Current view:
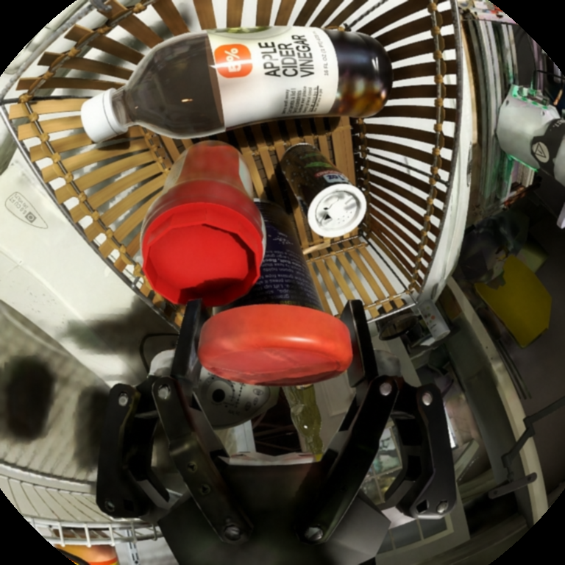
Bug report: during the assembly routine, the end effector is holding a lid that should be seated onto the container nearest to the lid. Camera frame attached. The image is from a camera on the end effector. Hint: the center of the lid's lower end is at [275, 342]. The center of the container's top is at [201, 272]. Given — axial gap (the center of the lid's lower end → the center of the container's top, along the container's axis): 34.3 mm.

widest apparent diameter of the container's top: 118 px
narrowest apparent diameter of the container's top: 86 px
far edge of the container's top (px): [208, 308]
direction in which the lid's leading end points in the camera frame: [0.01, -0.79, 0.61]
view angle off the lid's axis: 67°
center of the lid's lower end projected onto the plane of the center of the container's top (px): [264, 284]
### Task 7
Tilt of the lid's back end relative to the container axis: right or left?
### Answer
left
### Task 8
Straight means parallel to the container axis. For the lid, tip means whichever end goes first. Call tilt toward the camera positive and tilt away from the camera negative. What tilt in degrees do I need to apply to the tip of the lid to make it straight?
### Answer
-5°
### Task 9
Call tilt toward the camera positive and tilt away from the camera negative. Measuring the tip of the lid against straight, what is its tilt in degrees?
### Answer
+5°
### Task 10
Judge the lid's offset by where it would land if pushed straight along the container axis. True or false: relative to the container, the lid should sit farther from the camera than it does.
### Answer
False
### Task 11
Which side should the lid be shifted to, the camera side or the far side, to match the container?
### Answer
The camera side, 12.2 mm.
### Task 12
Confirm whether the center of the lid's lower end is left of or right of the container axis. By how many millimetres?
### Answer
31.2 mm right
